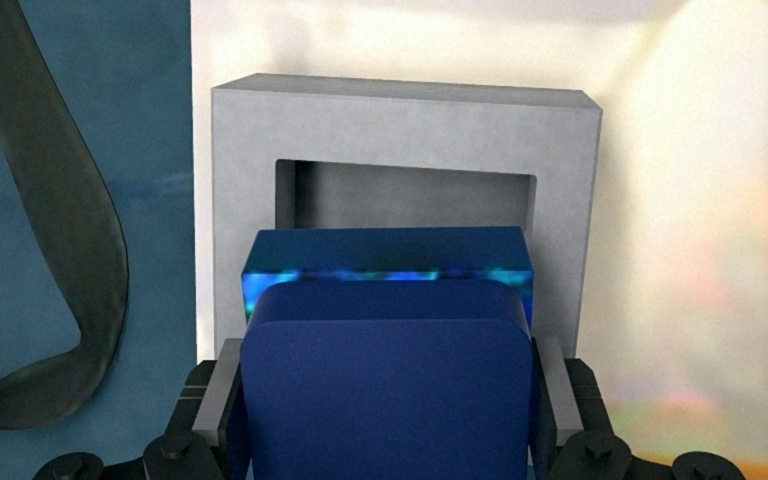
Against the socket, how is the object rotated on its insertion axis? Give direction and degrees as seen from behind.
Anticlockwise 3°

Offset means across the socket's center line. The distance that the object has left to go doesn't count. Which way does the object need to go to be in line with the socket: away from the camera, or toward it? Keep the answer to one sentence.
It needs to go toward the camera.

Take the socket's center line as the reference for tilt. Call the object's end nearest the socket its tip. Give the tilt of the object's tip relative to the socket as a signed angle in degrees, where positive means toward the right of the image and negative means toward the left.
-7°

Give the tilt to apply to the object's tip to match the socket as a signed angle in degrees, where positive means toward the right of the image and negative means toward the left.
+7°

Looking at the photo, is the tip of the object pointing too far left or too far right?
It's pointing too far left.

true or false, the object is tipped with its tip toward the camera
true

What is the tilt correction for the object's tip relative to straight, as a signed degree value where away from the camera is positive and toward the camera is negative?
+8°
